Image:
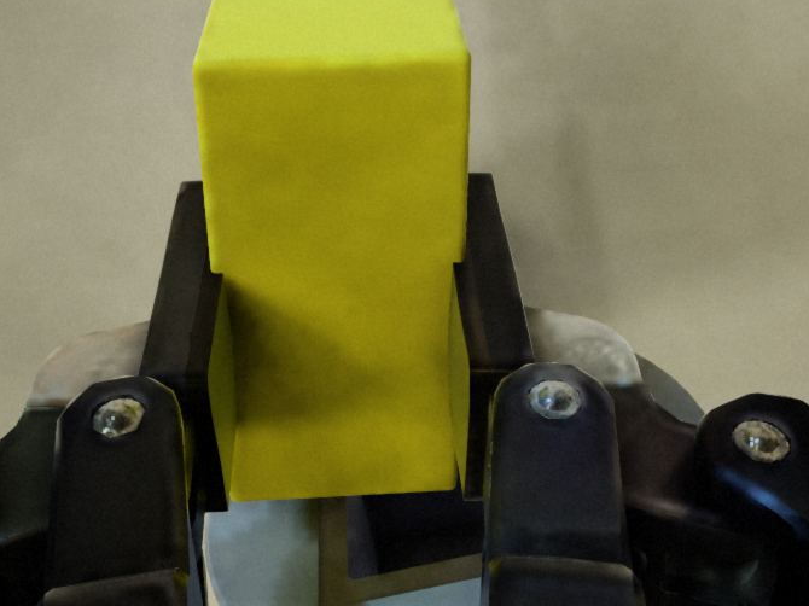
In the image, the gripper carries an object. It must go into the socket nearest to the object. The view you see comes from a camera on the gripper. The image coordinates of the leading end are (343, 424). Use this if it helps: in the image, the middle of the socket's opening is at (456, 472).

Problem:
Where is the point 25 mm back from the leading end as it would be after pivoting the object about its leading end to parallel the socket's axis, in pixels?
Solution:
(302, 274)
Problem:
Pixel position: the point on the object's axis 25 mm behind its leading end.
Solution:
(337, 273)
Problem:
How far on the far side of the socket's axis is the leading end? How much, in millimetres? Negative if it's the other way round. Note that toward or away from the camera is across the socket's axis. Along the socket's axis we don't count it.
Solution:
8.8
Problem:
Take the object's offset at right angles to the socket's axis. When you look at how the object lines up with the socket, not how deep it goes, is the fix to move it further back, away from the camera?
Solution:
No
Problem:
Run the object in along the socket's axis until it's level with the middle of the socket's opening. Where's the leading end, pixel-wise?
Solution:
(351, 455)
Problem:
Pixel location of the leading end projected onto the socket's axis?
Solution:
(448, 440)
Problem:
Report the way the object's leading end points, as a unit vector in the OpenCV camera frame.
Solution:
[0.01, 0.90, 0.43]
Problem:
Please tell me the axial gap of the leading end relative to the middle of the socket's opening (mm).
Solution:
5.5 mm
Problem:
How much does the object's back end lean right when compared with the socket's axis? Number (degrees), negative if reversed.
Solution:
10.4
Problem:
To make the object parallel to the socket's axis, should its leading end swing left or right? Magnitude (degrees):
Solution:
right, 10.4°
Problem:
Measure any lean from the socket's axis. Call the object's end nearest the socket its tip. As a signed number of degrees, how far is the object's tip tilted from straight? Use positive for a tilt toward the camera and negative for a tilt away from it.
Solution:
-2.8°
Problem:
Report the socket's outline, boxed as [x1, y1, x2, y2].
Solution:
[340, 381, 595, 580]
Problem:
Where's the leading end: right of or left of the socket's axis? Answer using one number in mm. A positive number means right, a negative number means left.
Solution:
-13.5
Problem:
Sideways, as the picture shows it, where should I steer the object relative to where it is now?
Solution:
Further right
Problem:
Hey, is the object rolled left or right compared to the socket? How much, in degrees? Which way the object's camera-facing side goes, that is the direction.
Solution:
left, 0.8°
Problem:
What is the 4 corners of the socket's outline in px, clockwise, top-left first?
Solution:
(340, 424), (544, 381), (595, 529), (349, 580)
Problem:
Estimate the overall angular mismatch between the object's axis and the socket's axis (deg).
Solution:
10.7°
